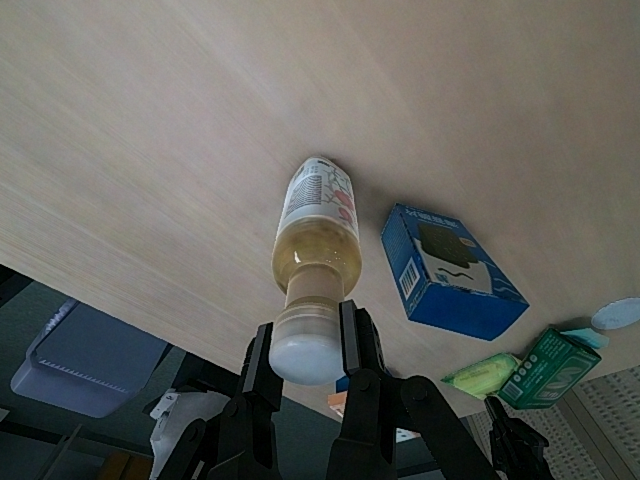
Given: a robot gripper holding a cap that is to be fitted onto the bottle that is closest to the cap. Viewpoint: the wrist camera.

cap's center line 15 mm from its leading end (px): (310, 354)
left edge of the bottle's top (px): (283, 315)
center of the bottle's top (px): (314, 317)
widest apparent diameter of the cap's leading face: 77 px
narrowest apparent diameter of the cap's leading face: 49 px
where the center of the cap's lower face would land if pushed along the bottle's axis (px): (312, 314)
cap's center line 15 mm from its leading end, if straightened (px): (310, 355)
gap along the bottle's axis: 9 mm

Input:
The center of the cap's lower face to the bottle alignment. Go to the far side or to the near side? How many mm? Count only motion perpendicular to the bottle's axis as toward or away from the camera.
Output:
2 mm to the far side

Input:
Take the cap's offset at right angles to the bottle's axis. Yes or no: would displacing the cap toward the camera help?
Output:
No
